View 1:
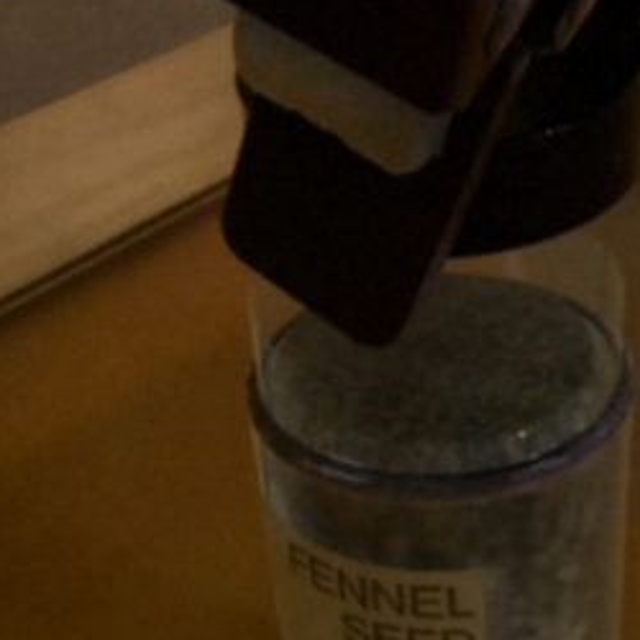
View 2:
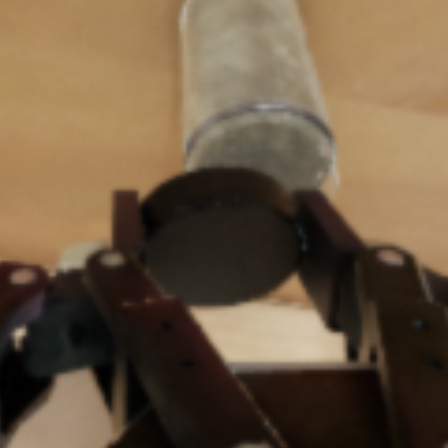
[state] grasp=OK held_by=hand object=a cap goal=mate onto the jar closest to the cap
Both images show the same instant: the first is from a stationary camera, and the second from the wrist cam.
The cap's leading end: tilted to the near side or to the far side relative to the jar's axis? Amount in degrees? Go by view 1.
Far side, 6°
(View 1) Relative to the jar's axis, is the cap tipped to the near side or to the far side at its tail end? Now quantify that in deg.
Near side, 6°
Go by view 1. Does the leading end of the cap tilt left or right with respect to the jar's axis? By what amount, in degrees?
Right, 1°
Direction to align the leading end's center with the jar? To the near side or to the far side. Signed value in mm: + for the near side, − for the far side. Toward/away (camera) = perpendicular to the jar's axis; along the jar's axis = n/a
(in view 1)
14.3
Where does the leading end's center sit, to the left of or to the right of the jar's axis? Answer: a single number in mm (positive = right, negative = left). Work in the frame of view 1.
1.9
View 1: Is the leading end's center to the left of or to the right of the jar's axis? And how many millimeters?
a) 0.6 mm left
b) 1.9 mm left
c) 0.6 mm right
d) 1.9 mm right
d
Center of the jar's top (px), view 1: [433, 281]
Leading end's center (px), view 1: [444, 150]
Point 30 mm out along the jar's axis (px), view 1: [418, 3]
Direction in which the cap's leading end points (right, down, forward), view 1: [0.09, 0.78, 0.61]
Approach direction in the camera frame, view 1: [0.08, 0.84, 0.53]
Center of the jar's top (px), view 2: [262, 190]
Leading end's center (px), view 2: [212, 224]
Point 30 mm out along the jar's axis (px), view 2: [275, 283]
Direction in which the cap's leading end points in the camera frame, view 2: [-0.02, -0.68, 0.73]
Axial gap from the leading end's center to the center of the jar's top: 8.8 mm
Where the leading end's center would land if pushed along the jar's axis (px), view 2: [211, 200]
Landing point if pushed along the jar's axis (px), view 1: [447, 220]
